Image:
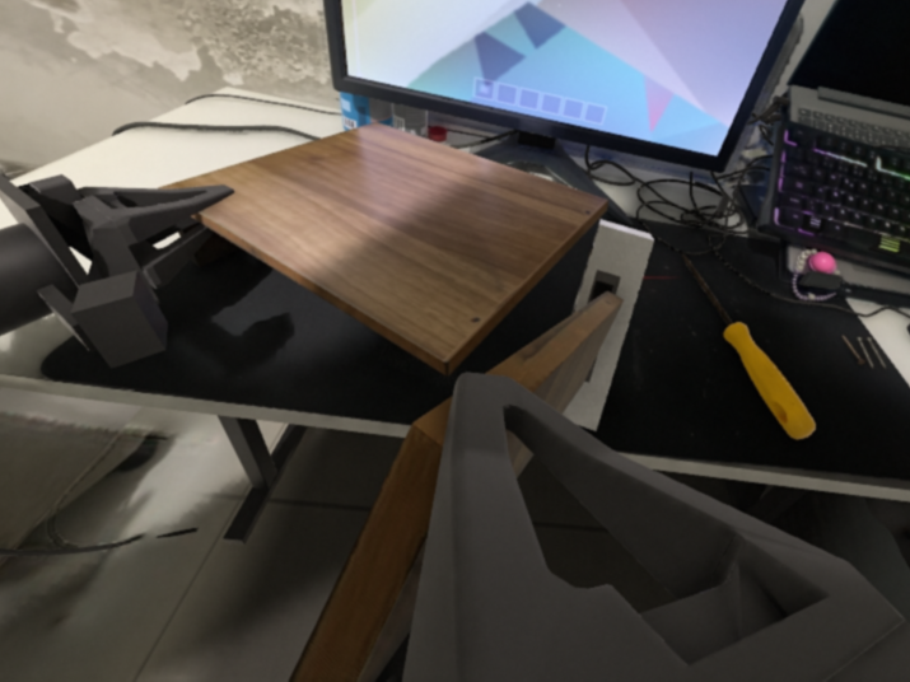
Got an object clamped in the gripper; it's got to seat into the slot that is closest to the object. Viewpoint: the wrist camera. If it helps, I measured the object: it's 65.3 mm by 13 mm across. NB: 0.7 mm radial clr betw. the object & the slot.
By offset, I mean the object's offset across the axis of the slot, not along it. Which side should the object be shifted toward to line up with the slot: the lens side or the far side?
the lens side
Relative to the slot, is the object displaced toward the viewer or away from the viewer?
Away from the viewer
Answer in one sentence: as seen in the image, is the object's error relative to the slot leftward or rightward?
Its error is rightward.
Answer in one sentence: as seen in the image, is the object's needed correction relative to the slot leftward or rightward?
Its needed correction is leftward.
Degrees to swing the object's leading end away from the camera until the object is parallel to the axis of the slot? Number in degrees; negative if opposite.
-9
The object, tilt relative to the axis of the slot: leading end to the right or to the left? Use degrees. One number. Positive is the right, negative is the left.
+11
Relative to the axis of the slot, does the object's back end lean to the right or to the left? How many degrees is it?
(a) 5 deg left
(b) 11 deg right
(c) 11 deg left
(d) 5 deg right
c
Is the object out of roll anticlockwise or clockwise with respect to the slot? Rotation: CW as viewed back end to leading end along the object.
clockwise
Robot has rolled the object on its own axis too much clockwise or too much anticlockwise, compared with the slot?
clockwise
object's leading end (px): [594, 337]
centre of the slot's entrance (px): [593, 326]
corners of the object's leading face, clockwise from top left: [607, 290], [624, 299], [582, 385], [565, 375]
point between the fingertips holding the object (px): [433, 496]
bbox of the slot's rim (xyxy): [570, 280, 615, 372]
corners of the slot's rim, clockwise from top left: [596, 280], [615, 286], [590, 372], [570, 366]
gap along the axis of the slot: 14.9 mm
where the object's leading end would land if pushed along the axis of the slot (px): [595, 329]
